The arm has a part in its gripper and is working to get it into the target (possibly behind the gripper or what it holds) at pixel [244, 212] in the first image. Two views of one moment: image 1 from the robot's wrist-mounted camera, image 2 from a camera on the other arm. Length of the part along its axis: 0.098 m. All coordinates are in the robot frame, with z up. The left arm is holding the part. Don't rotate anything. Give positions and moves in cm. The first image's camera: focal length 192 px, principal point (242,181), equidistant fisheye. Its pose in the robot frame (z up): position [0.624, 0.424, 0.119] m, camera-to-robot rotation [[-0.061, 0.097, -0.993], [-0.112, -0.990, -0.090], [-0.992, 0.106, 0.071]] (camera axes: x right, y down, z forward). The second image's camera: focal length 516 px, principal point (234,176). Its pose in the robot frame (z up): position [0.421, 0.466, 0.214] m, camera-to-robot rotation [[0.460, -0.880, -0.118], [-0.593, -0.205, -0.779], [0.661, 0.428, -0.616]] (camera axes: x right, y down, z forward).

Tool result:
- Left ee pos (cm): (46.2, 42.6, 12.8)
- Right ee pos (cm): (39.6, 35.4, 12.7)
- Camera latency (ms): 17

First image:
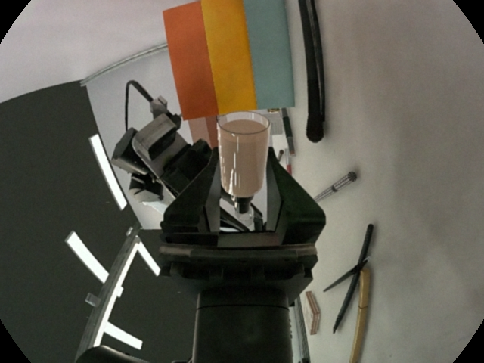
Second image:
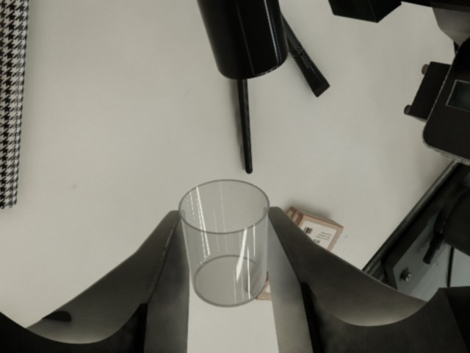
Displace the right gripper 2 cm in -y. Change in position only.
(0.0, -2.0, 0.0)
